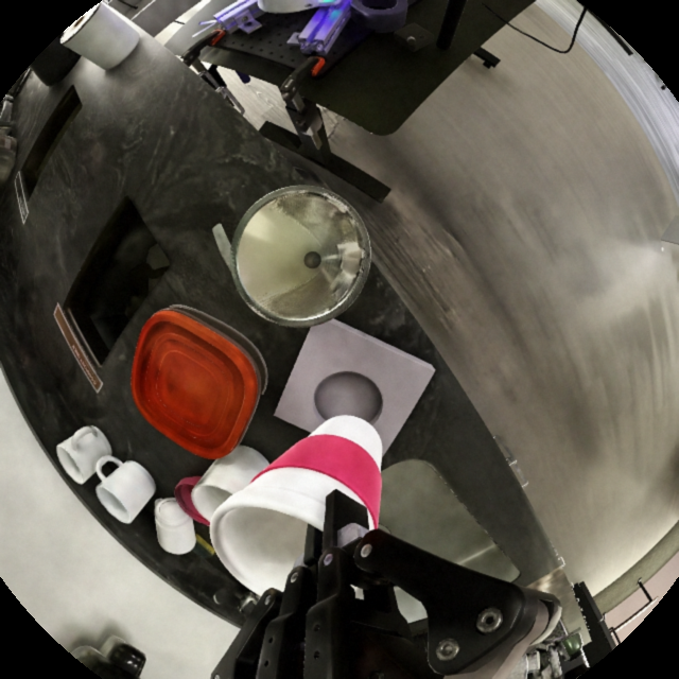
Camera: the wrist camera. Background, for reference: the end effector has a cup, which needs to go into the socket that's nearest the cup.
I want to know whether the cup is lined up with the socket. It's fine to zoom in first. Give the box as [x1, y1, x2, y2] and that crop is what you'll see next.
[150, 280, 540, 670]
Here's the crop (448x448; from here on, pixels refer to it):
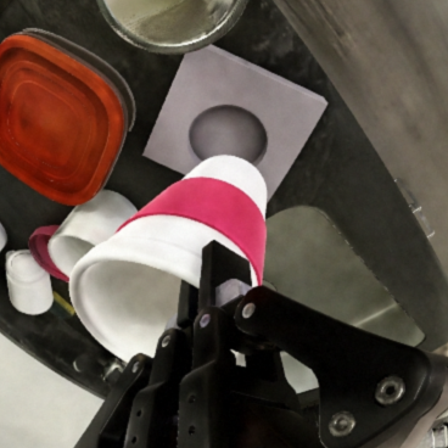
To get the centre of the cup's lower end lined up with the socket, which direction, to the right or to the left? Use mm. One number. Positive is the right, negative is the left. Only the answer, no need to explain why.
-5.3
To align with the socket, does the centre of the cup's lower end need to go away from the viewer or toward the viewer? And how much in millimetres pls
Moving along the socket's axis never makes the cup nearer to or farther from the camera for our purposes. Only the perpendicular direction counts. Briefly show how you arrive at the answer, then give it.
Leading end at [227, 191], socket at [226, 142]
Gap along the axis ≈ 36.7 mm
Pushed straight in, it lands at [229, 169]
Its miss has a component of 26.5 px away from the viewer
Scale that way ≈ 0.93 px/mm
Offset = 26.5 / 0.93 = 28.5 mm
So: toward, 28.5 mm
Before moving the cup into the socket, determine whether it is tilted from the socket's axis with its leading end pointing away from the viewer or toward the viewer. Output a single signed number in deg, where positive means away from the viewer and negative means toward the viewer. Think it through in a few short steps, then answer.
Leading end at [227, 191]
50 mm back along its center line: [213, 219]
If it were straight, that would be at [223, 228]
The difference has a component of 7.1 px toward the viewer
At about 1.02 px/mm, that's 7.1 / 1.02 = 7.0 mm
Its tail end leans asin(7.0 / 50) = 8° that way, so its leading end points away from the viewer
So: 8
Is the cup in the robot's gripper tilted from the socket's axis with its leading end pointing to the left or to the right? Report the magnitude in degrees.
right, 10°
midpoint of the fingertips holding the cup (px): [216, 260]
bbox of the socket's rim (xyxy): [186, 104, 267, 177]
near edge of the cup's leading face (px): [232, 155]
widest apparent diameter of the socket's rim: 81 px
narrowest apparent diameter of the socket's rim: 72 px
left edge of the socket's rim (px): [186, 138]
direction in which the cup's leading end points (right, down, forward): [0.24, -0.06, 0.97]
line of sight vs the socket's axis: 26°
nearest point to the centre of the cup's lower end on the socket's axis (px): [224, 162]
